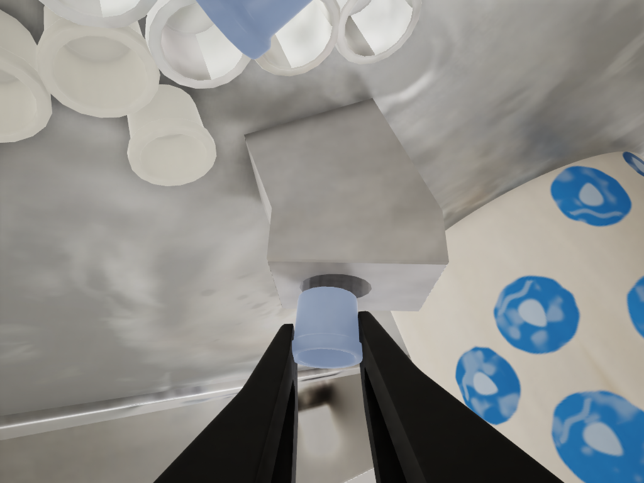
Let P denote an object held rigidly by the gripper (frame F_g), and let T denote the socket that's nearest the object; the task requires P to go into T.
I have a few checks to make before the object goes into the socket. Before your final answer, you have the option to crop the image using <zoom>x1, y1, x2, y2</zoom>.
<zoom>260, 230, 400, 370</zoom>
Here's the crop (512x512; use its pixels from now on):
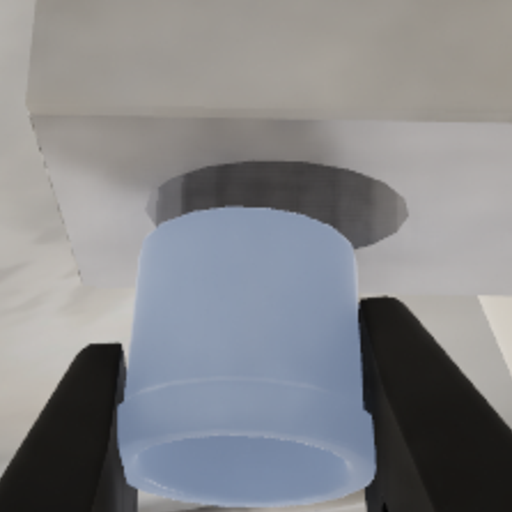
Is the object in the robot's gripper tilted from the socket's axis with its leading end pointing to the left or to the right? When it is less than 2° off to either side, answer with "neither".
neither
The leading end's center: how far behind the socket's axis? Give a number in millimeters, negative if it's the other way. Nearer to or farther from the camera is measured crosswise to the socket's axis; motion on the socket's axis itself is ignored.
-0.1
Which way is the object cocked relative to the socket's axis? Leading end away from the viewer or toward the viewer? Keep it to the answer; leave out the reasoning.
away
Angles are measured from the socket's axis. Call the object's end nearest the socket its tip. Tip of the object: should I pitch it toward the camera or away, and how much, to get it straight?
Toward, 4°
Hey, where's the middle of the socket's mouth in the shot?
(276, 213)
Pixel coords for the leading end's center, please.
(247, 251)
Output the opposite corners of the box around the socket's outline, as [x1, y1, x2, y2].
[145, 161, 408, 257]
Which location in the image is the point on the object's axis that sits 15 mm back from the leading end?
(242, 443)
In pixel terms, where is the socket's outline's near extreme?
(278, 160)
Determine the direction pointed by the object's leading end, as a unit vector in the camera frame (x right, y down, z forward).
[0.03, -0.84, 0.54]
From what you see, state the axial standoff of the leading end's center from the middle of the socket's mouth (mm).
3.3 mm
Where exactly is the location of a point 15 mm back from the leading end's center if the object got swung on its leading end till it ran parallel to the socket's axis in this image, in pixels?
(242, 448)
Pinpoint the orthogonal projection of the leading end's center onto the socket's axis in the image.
(276, 252)
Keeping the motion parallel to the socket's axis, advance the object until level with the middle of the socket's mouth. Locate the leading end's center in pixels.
(248, 212)
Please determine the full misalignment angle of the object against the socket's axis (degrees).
4°
